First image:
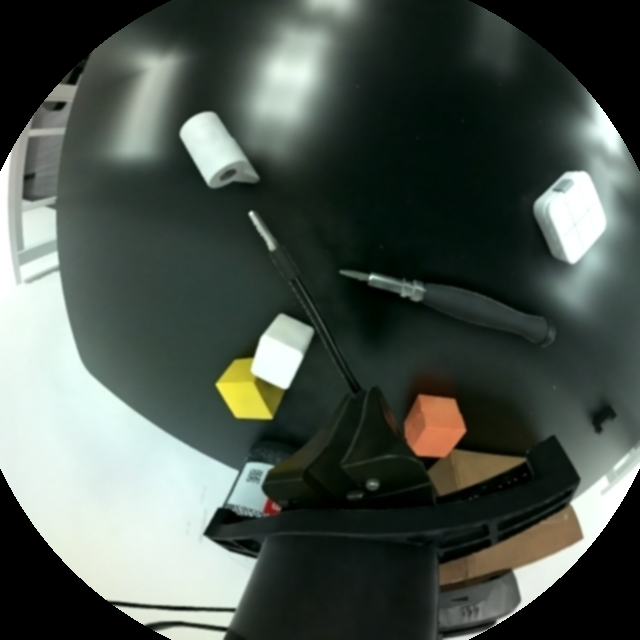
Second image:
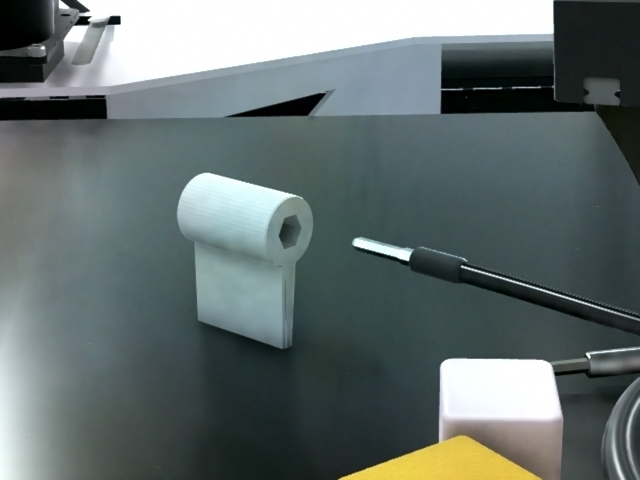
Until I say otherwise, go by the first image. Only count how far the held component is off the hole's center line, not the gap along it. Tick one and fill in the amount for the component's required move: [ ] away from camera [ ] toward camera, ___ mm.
Away from camera, 1.8 mm
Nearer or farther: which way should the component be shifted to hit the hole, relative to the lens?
Farther
